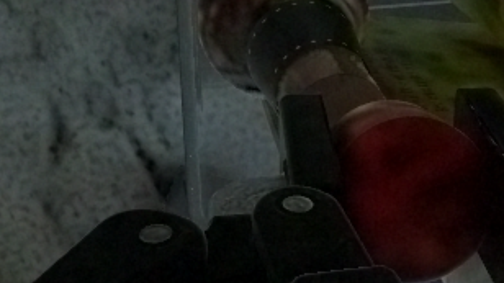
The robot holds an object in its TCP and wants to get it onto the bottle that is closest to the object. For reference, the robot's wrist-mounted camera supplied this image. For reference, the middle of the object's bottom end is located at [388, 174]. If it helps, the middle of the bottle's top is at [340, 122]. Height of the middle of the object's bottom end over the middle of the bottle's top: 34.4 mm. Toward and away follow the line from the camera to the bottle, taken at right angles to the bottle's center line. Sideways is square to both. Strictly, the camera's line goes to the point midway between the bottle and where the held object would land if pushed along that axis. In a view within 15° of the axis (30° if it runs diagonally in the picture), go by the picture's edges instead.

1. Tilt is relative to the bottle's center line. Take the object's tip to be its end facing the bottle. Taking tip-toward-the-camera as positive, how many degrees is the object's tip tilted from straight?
-16 degrees

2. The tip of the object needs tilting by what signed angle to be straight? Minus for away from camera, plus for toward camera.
+16°

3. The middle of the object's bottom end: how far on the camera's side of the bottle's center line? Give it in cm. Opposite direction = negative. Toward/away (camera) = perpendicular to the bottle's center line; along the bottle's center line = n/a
+0.33

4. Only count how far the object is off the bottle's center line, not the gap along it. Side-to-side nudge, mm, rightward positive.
-3.1 mm

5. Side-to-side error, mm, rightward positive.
3.1 mm
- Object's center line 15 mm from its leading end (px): [406, 190]
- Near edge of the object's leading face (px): [350, 110]
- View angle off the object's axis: 14°
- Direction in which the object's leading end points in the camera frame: [-0.06, -0.04, 1.00]
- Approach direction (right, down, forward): [-0.14, -0.32, 0.94]
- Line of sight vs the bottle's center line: 25°
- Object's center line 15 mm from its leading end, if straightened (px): [412, 215]
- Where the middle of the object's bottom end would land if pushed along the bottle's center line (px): [346, 102]
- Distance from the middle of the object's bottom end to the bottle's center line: 0.45 cm
